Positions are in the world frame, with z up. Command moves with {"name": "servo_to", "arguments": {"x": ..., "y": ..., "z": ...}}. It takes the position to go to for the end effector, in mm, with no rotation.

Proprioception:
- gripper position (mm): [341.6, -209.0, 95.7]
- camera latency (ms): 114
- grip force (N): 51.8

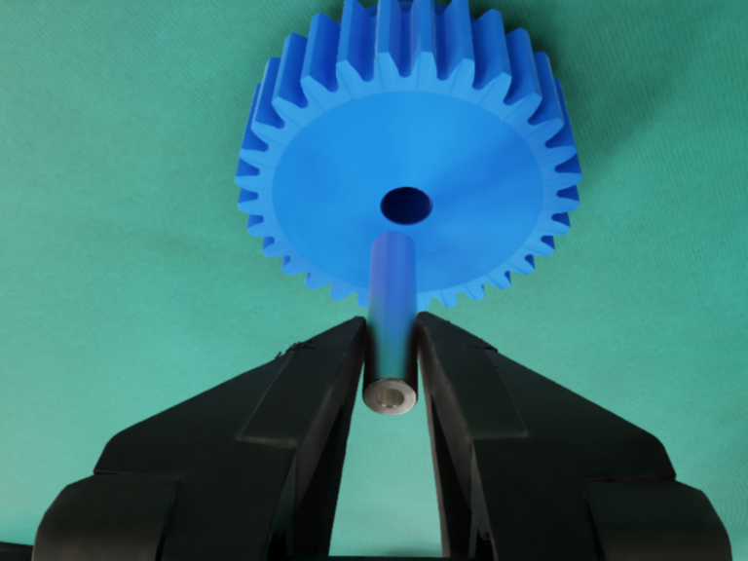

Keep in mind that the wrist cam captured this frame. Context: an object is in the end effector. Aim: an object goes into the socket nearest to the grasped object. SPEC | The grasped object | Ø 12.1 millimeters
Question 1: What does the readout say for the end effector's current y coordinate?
-209.0
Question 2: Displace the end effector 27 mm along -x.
{"name": "servo_to", "arguments": {"x": 314.6, "y": -209.0, "z": 95.7}}
